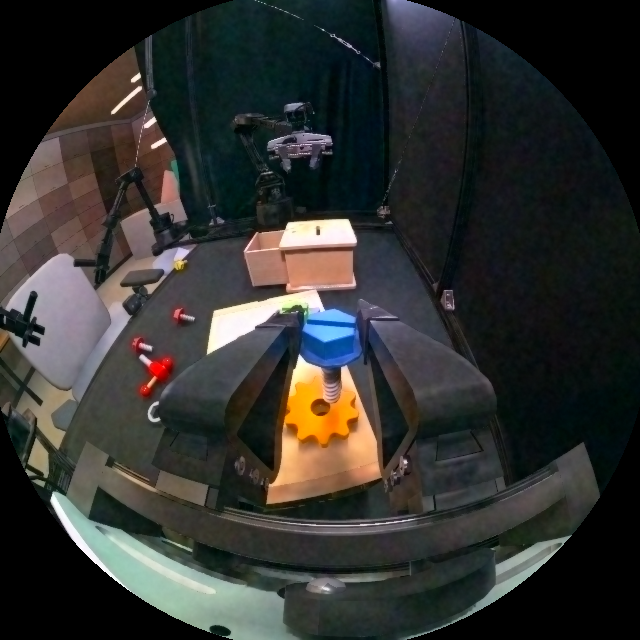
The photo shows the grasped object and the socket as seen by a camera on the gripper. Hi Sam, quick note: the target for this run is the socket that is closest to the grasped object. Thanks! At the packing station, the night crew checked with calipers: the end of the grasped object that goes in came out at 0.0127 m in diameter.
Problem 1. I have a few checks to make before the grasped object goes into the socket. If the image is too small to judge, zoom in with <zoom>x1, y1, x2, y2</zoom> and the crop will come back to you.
<zoom>280, 320, 380, 420</zoom>
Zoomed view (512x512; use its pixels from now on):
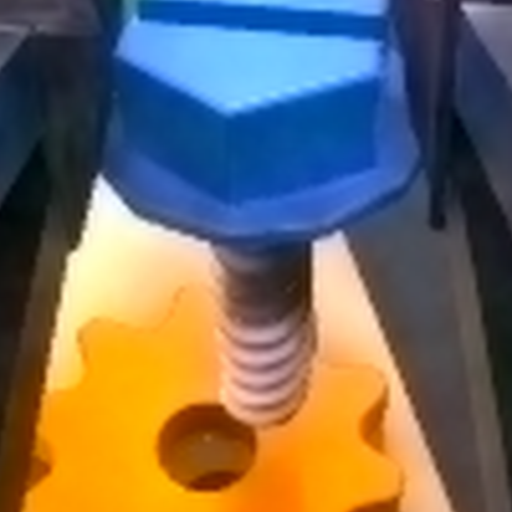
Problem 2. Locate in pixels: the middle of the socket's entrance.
(206, 446)
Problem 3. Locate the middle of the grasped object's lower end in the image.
(266, 393)
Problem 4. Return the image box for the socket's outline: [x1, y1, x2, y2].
[155, 402, 256, 491]
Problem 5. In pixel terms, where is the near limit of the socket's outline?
(209, 492)
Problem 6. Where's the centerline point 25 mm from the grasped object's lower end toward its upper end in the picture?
(262, 263)
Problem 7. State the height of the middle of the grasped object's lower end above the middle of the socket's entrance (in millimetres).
11.0
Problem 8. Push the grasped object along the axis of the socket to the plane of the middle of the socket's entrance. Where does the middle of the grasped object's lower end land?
(267, 430)
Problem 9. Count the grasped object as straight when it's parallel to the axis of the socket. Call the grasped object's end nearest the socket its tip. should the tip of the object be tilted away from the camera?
yes
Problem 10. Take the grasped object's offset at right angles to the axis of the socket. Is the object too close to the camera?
No.
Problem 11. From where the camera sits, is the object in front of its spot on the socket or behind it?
behind
